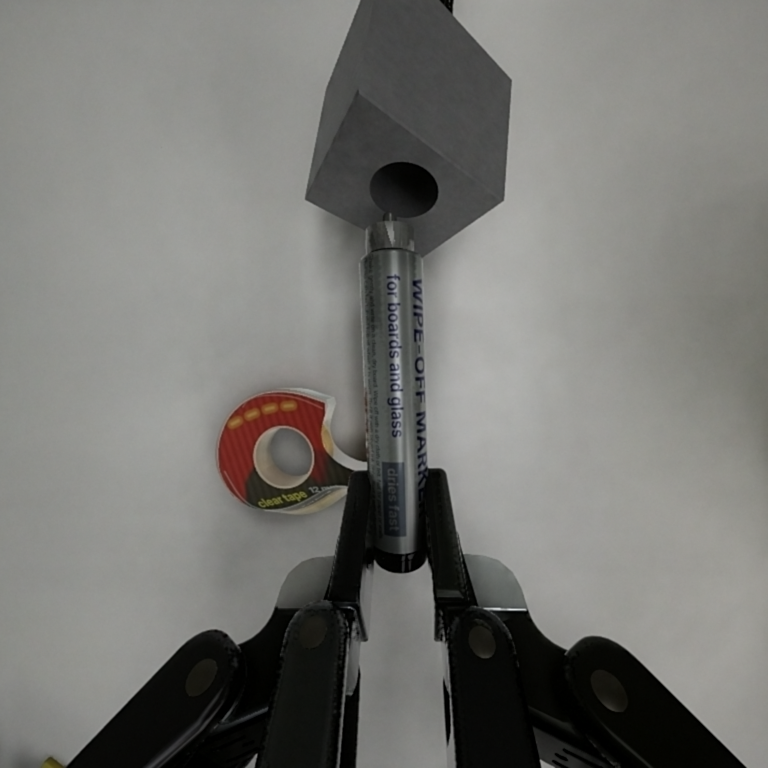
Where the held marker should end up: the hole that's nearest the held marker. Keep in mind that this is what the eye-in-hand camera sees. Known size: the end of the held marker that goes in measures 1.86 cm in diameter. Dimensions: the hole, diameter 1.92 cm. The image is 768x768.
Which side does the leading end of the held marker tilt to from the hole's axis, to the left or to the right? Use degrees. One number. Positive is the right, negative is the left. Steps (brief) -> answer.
Leading end at (389, 211)
50 mm back along its center line: (395, 383)
If it were straight, that would be at (366, 379)
The difference has a component of 30.2 px to the right
At about 3.56 px/mm, that's 30.2 / 3.56 = 8.5 mm
Its tail end leans asin(8.5 / 50) = 10° that way, so its leading end points to the left
Final answer: -10
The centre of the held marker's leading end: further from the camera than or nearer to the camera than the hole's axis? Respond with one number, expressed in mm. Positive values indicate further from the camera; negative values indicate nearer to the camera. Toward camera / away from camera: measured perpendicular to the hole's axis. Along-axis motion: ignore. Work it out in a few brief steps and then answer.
Leading end at (389, 211), hole at (403, 193)
Gap along the axis ≈ 3.1 mm
Pushed straight in, it lands at (390, 201)
Its miss has a component of 10.6 px further from the camera
Scale that way ≈ 2.74 px/mm
Offset = 10.6 / 2.74 = 3.9 mm
Final answer: 3.9
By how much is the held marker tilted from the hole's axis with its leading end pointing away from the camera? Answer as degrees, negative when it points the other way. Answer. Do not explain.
-13
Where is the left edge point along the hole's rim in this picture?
(369, 187)
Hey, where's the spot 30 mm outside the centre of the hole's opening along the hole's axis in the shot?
(390, 292)
